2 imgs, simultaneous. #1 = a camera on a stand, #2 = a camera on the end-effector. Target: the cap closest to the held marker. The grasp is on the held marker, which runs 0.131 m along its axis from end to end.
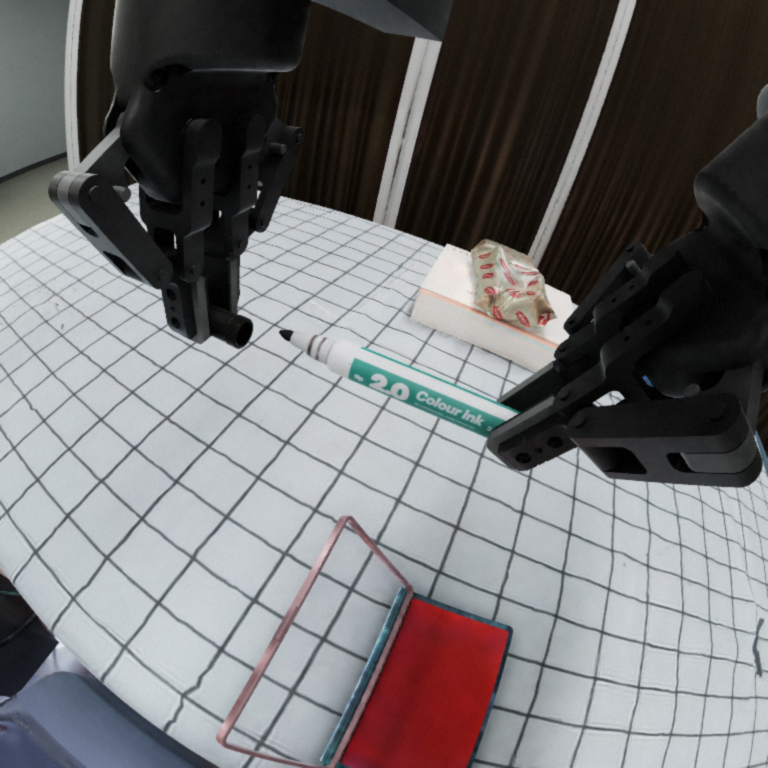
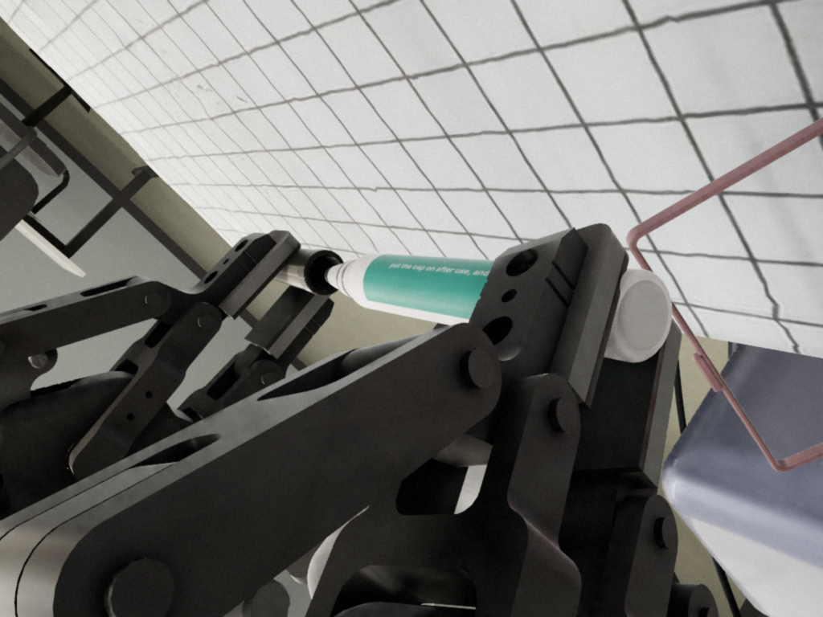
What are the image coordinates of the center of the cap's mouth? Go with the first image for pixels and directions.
[244, 334]
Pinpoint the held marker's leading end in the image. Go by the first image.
[279, 331]
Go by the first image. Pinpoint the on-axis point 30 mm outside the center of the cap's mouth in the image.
[295, 356]
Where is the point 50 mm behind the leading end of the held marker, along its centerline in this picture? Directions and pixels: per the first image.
[374, 370]
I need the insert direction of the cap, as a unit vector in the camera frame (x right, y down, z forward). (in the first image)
[-0.91, -0.38, 0.14]
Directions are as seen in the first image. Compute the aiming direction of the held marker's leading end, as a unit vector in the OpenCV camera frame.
[-0.92, -0.38, 0.12]
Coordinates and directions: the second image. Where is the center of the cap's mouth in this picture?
[325, 273]
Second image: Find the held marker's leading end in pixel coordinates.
[326, 274]
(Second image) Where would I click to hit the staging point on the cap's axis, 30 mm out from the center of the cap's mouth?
[366, 281]
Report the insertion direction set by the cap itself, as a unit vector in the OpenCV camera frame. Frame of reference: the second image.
[-0.52, -0.12, 0.84]
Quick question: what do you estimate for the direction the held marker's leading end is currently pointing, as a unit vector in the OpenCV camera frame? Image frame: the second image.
[-0.52, -0.09, 0.85]
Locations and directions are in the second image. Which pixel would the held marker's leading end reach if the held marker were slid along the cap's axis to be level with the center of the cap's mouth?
[305, 270]
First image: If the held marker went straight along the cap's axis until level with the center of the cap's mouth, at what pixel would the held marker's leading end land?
[251, 320]
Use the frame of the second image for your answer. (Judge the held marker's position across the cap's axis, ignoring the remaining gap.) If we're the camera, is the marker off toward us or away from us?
toward us
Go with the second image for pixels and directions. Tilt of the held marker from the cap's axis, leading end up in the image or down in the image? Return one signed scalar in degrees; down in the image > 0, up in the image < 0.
2
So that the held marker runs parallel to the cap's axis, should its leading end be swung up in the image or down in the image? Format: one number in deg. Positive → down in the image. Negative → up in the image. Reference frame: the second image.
-2
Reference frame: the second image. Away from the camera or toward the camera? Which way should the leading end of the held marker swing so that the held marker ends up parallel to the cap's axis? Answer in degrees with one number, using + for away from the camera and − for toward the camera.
0
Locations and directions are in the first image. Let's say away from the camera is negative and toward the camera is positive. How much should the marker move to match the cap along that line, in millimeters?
+1.4 mm
